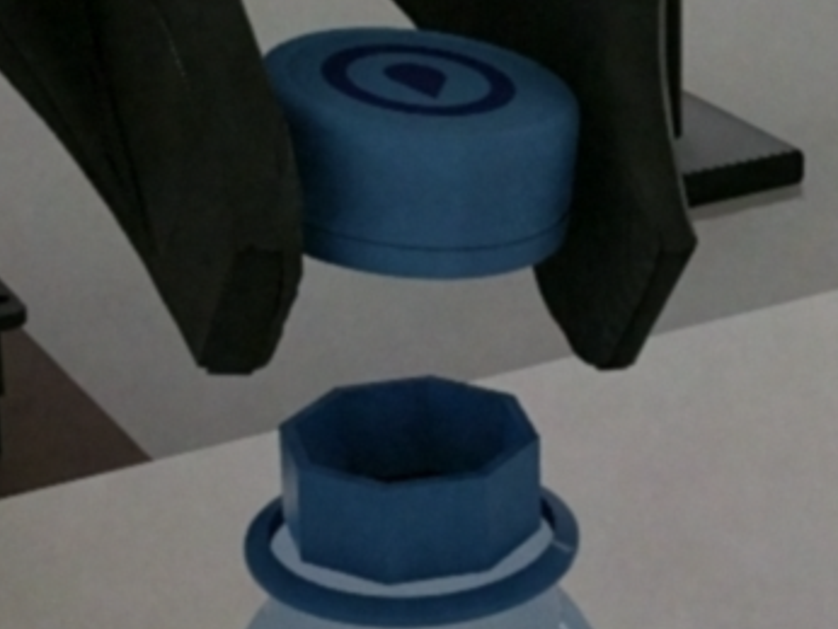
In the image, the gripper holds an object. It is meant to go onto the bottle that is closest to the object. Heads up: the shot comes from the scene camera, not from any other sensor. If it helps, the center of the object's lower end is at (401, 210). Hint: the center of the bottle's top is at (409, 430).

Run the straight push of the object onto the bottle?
Not yet. Tilt the object's top 8.4° to the left, pivoting on its bottom. Then guide it straight on.
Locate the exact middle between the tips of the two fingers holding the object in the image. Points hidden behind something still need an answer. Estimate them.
(449, 308)
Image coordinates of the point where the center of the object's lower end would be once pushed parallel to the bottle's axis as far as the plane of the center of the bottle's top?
(409, 429)
